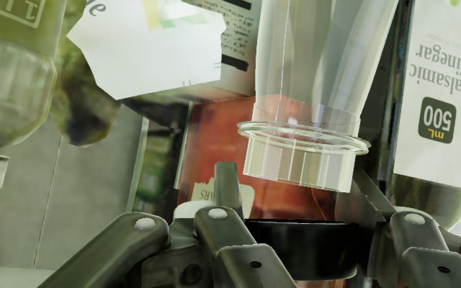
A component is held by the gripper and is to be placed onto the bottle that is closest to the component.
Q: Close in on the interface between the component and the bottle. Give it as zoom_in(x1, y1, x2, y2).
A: zoom_in(160, 78, 370, 288)
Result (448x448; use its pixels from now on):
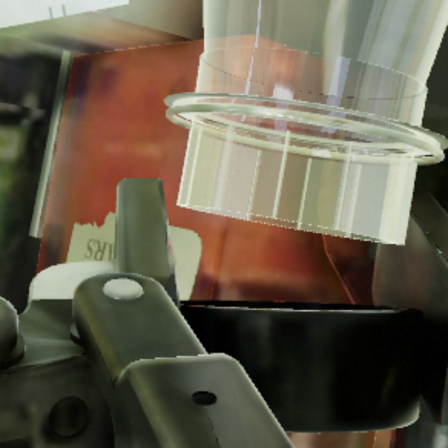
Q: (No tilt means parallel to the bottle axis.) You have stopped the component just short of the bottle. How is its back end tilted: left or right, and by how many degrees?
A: Right, 9°
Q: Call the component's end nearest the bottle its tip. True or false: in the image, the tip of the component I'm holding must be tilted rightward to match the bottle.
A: True
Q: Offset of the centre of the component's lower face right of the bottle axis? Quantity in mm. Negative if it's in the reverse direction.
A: +1.6
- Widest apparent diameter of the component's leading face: 272 px
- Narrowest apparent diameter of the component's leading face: 10 px
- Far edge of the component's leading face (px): (284, 300)
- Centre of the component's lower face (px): (284, 304)
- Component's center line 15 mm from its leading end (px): (282, 405)
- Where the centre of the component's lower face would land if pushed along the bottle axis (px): (297, 226)
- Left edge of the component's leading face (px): (150, 299)
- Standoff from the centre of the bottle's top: 12.0 mm
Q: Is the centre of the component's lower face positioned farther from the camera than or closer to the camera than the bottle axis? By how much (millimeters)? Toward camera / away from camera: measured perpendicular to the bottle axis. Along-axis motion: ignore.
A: Hard to tell from this view: somewhere between 19.0 mm closer and 12.0 mm farther. I'd look again from closer, or from another side.
